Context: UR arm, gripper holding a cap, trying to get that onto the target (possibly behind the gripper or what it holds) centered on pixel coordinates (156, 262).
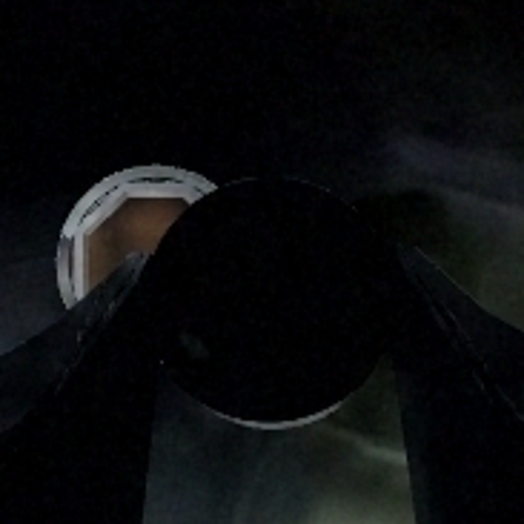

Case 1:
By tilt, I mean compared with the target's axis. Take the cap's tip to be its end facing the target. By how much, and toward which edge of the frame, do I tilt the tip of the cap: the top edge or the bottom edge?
11.1° toward the top edge

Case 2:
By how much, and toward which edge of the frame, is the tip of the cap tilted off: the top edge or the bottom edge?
11.1° toward the bottom edge

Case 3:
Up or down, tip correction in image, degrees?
Up 11.1°

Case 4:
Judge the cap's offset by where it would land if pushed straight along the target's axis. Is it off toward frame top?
No

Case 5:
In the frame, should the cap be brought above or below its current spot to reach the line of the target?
Above

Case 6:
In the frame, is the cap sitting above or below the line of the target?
Below

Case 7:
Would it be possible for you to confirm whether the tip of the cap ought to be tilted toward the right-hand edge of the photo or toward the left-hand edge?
It ought to be tilted toward the left-hand edge.

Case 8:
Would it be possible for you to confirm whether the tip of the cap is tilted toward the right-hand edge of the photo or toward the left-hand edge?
It is tilted toward the right-hand edge.

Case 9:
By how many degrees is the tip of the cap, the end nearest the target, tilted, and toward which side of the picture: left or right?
8.7° to the right

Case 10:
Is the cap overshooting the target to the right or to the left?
right

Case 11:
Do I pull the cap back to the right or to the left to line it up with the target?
left
